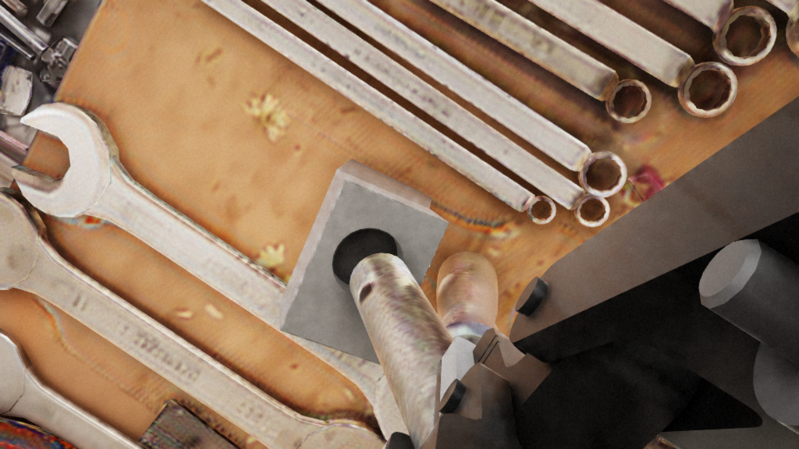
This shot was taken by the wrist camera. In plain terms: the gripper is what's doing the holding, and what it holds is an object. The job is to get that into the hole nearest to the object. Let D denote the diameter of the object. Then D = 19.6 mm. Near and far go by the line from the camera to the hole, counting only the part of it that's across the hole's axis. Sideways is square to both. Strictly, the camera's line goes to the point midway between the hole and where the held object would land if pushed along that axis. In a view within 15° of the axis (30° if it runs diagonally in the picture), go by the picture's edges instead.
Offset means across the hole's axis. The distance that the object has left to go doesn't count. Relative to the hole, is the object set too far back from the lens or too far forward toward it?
Too far back from the lens, 5.6 mm.
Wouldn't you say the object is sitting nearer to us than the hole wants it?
No
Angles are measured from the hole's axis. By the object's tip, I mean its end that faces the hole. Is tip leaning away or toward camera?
toward
